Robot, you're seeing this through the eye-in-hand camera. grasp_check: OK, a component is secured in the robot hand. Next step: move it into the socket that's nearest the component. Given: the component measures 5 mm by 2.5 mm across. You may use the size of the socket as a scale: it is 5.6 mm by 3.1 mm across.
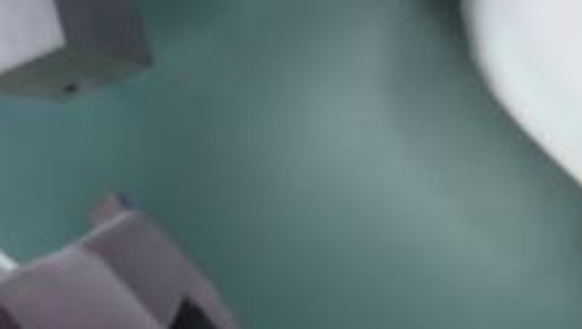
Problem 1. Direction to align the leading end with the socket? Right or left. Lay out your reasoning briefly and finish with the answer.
Leading end at (102, 200), socket at (85, 83)
Gap along the axis ≈ 13.8 mm
Pushed straight in, it lands at (73, 92)
Its miss has a component of 14.2 px left
Scale that way ≈ 8.24 px/mm
Offset = 14.2 / 8.24 = 1.7 mm
Final answer: Right
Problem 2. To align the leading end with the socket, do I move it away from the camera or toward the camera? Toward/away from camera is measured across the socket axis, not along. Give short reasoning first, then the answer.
Leading end at (102, 200), socket at (85, 83)
Gap along the axis ≈ 13.8 mm
Pushed straight in, it lands at (73, 92)
Its miss has a component of 5.4 px away from the camera
Scale that way ≈ 1.88 px/mm
Offset = 5.4 / 1.88 = 2.9 mm
Final answer: Toward
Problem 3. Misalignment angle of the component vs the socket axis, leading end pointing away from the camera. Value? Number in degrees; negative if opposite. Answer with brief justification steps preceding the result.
If it were straight, the component would be seen about 85° from end-on
It's seen about 78° from end-on
Its back end leans 85 - 78 = 7° toward the camera, so its leading end points away from the camera
Final answer: 7
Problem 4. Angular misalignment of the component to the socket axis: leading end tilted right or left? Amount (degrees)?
Left, 18°
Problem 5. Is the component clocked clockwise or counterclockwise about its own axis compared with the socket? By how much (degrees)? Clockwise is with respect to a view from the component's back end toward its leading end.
Unclear from this view: somewhere between 7° clockwise and 24° counterclockwise. I'd look again from closer, or from another side.
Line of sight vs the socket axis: 77°
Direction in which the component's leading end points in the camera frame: [-0.53, -0.80, 0.27]
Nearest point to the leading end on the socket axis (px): (115, 194)
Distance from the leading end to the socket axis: 3.3 mm
